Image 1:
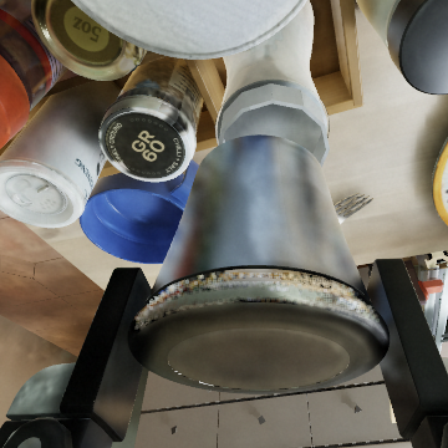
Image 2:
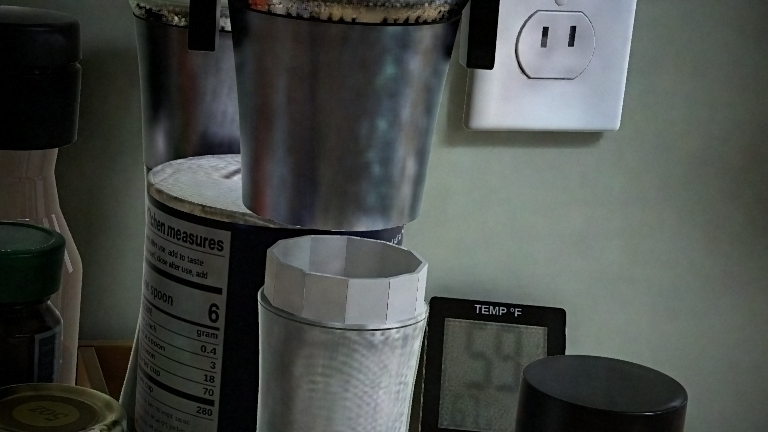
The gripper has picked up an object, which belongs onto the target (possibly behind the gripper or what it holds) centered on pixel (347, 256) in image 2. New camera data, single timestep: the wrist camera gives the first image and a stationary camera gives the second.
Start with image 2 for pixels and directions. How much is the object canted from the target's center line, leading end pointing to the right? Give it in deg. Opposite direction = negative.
1.1
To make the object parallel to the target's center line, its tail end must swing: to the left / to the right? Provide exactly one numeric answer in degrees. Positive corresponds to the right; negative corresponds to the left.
1.1
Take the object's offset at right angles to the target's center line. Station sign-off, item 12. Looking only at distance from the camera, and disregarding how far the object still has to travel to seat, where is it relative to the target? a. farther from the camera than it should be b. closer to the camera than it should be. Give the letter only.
b
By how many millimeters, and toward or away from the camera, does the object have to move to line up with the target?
5.2 mm away from the camera.
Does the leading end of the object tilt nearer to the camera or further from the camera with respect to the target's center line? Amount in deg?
1.6° further
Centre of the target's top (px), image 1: (273, 151)
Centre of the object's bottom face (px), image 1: (260, 188)
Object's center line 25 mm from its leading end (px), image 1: (259, 241)
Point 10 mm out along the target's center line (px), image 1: (274, 168)
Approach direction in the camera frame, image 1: [-0.02, -0.72, 0.69]
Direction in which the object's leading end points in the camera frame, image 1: [0.00, -0.74, 0.67]
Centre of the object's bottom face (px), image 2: (331, 205)
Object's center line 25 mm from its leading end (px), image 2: (337, 114)
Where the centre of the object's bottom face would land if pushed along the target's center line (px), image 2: (327, 259)
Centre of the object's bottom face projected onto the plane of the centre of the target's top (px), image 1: (259, 162)
